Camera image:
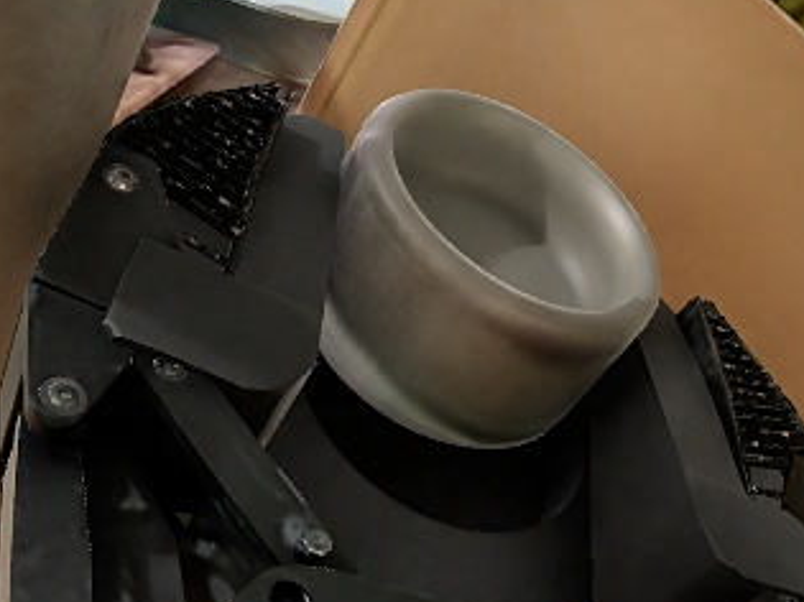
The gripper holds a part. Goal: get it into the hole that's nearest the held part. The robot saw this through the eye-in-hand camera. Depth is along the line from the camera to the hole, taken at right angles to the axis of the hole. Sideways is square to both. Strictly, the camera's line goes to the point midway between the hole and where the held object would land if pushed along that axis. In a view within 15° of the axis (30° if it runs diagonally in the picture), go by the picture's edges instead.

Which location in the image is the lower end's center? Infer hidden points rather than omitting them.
(432, 327)

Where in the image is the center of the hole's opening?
(448, 387)

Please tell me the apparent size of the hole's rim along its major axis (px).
329 px

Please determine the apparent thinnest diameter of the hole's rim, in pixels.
218 px

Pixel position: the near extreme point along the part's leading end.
(365, 409)

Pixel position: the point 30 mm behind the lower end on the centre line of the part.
(508, 222)

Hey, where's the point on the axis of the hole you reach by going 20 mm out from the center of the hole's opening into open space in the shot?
(501, 321)

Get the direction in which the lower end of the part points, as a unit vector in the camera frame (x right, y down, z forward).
[-0.52, 0.63, 0.57]

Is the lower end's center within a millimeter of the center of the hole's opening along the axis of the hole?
yes

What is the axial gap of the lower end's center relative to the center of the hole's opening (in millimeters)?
0.8 mm

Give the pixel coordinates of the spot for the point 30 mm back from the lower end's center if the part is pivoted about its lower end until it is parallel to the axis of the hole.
(509, 223)

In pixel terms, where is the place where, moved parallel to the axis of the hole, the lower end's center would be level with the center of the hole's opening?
(430, 329)

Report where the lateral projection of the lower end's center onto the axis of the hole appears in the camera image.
(450, 385)

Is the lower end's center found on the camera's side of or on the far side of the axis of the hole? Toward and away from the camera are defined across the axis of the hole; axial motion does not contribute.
far side

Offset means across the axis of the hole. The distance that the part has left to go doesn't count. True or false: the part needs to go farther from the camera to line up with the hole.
False

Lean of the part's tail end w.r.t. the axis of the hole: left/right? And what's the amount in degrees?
0°

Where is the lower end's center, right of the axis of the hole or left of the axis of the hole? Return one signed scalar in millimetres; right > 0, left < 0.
-9.7

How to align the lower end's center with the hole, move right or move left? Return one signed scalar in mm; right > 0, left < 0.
+9.7
